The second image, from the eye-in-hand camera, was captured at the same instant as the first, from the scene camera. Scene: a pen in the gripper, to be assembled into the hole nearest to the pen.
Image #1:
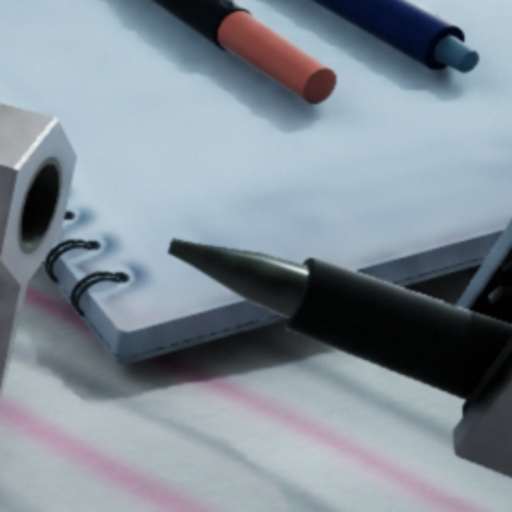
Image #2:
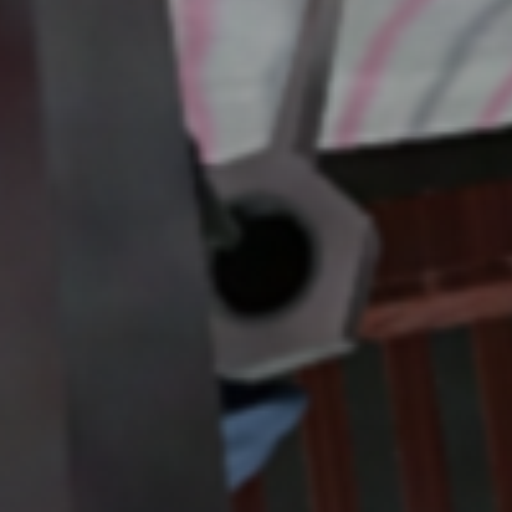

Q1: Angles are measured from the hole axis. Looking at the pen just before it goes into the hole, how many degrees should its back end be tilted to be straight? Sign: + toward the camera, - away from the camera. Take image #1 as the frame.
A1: +19°
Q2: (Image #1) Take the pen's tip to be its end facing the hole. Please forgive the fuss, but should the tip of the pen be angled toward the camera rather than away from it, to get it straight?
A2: No
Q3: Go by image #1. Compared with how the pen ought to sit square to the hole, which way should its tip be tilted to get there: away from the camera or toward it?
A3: Away from the camera
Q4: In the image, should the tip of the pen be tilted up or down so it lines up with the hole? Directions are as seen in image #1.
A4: down
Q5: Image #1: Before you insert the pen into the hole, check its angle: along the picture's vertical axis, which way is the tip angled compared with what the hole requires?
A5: Up
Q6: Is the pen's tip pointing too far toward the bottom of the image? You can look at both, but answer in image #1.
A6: No
